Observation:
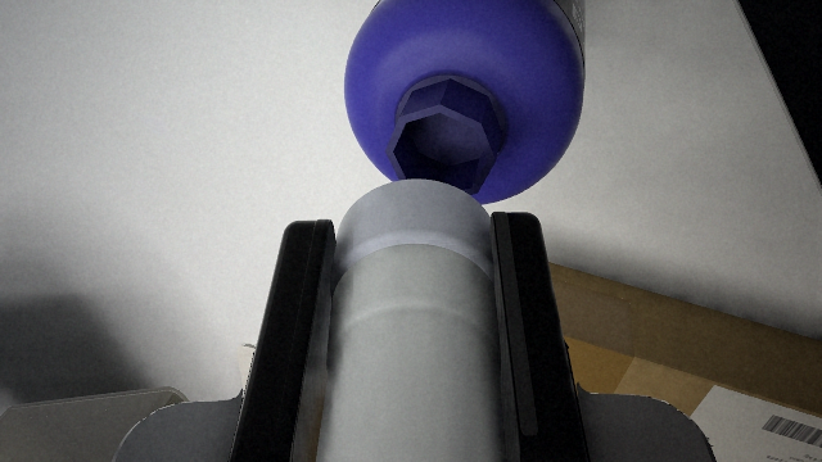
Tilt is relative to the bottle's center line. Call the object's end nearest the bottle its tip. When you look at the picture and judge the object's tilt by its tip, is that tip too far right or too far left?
The tip is too far left.
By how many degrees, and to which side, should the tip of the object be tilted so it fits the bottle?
10° to the right
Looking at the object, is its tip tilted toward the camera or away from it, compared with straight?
away
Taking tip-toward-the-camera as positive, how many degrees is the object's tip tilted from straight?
-6 degrees
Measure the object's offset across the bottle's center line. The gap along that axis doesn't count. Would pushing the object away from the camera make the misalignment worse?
Yes
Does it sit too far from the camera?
Yes.
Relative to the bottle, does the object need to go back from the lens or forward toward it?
Forward toward the lens, 3.8 mm.
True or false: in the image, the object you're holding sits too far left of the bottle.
False
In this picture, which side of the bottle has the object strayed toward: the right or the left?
It has strayed toward the right.
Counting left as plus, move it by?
1.4 mm
